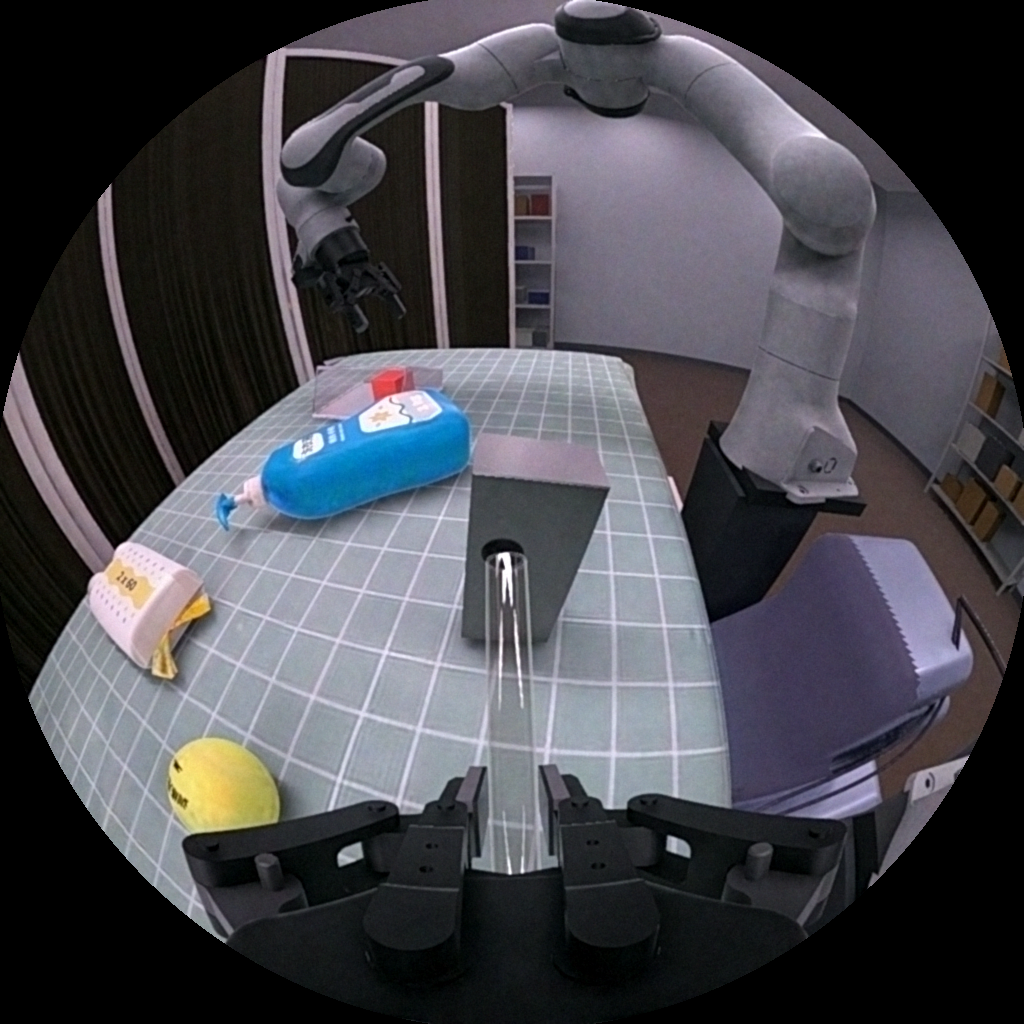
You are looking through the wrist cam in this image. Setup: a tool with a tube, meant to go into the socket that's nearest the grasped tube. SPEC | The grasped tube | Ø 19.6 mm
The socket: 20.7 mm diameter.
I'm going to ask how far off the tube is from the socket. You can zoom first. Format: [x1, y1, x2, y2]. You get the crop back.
[380, 480, 630, 730]
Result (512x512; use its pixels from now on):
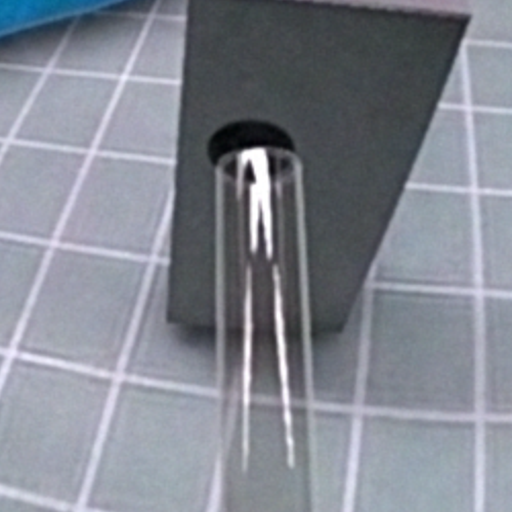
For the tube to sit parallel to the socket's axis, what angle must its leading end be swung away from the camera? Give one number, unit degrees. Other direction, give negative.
16
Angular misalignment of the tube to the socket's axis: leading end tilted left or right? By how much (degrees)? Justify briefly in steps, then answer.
Leading end at [259, 166]
50 mm back along its center line: [265, 384]
If it were straight, that would be at [260, 363]
The difference has a component of 5.4 px right
At about 5.14 px/mm, that's 5.4 / 5.14 = 1.1 mm
Its tail end leans asin(1.1 / 50) = 1° that way, so its leading end points left
Answer: 1° left
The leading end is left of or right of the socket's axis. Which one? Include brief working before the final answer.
Leading end at [259, 166], socket at [250, 151]
Gap along the axis ≈ 4.7 mm
Pushed straight in, it lands at [258, 151]
Its miss has a component of 8.2 px right
Scale that way ≈ 4.27 px/mm
Offset = 8.2 / 4.27 = 1.9 mm
Answer: Right
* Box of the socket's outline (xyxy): [206, 119, 294, 179]
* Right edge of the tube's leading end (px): [301, 165]
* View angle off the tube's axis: 64°
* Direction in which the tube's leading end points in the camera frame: [-0.03, -0.83, 0.56]
